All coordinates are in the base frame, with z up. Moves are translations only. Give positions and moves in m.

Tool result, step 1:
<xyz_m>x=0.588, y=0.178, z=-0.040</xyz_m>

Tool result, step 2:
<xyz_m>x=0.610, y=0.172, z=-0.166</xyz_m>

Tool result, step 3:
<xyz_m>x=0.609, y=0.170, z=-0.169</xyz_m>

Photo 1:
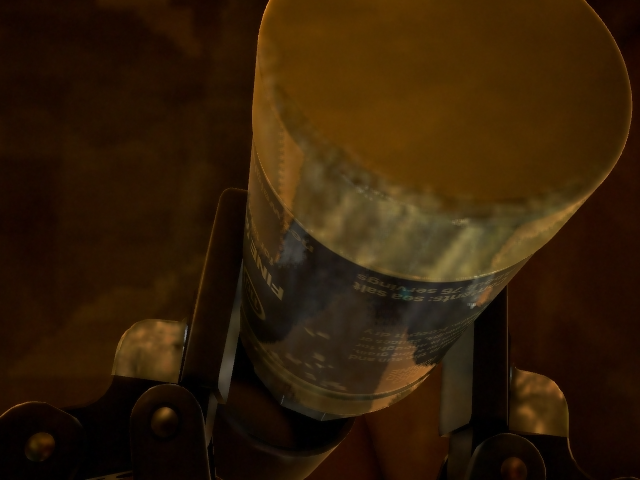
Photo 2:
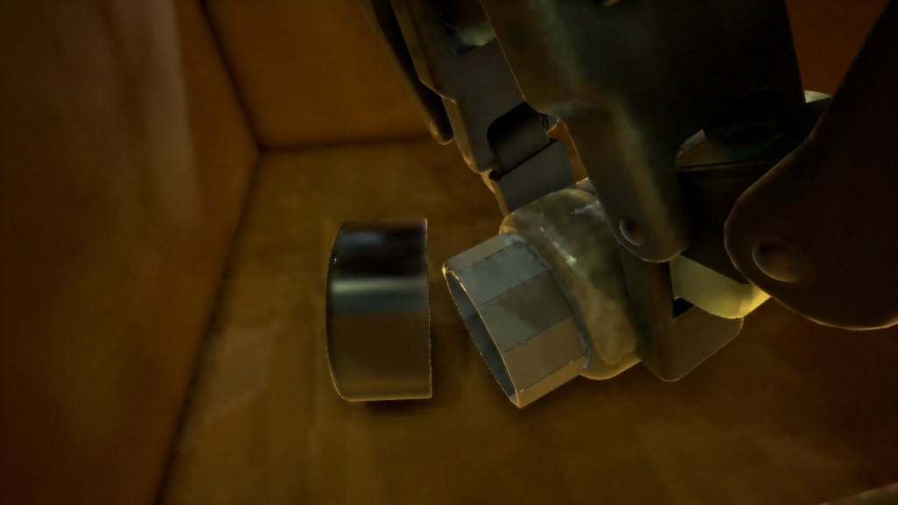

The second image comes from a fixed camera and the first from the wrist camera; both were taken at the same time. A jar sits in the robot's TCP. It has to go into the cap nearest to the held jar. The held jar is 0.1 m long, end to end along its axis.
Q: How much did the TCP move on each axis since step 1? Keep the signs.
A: x=0.021, y=-0.008, z=-0.129
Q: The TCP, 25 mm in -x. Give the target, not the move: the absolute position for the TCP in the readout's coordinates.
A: x=0.584, y=0.170, z=-0.169
